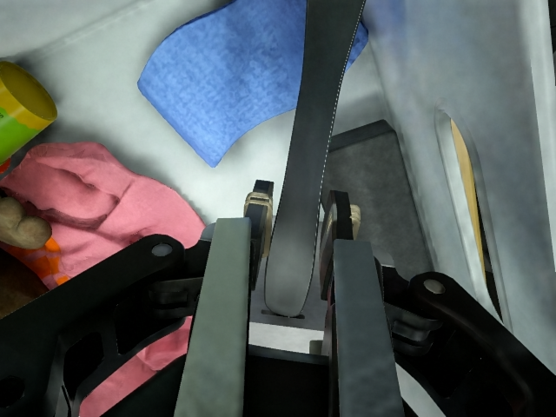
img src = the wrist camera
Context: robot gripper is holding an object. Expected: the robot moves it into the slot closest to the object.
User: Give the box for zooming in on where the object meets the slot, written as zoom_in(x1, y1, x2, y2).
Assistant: zoom_in(170, 170, 360, 360)
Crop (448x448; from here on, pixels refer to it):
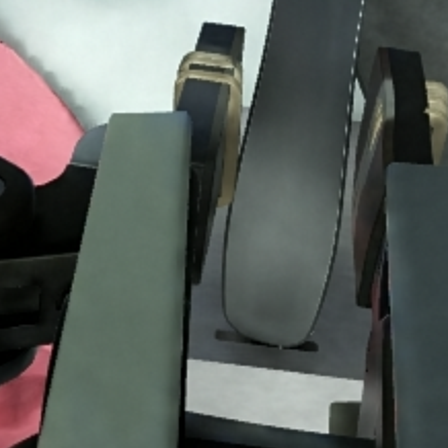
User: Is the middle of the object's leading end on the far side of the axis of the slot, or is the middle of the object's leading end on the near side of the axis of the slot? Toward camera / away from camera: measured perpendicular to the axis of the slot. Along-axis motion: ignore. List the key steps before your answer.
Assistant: Leading end at (263, 340), slot at (266, 340)
Gap along the axis ≈ 1.4 mm
Pushed straight in, it lands at (262, 345)
Its miss has a component of 5.6 px to the near side
Scale that way ≈ 3.57 px/mm
Offset = 5.6 / 3.57 = 1.6 mm
Final answer: Near side
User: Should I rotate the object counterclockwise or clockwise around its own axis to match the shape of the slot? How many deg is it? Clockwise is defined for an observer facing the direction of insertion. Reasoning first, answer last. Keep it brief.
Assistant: Across its leading end, its midline runs from (231, 331) to (295, 349)
Matched to the slot, that would run from (230, 336) to (296, 344)
So it's rolled about 12° clockwise
Final answer: Counterclockwise, 12 degrees
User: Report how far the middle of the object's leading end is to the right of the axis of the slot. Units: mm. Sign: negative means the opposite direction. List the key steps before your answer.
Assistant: Leading end at (263, 340), slot at (266, 340)
Gap along the axis ≈ 1.4 mm
Pushed straight in, it lands at (262, 345)
Its miss has a component of 2.6 px left
Scale that way ≈ 5.19 px/mm
Offset = 2.6 / 5.19 = 0.5 mm
Final answer: -0.5
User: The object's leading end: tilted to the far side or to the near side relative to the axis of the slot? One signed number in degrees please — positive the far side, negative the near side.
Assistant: 1
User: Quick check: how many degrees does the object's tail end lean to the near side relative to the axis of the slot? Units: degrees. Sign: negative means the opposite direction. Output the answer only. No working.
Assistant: 1
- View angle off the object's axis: 48 degrees
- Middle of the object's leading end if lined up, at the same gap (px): (267, 335)
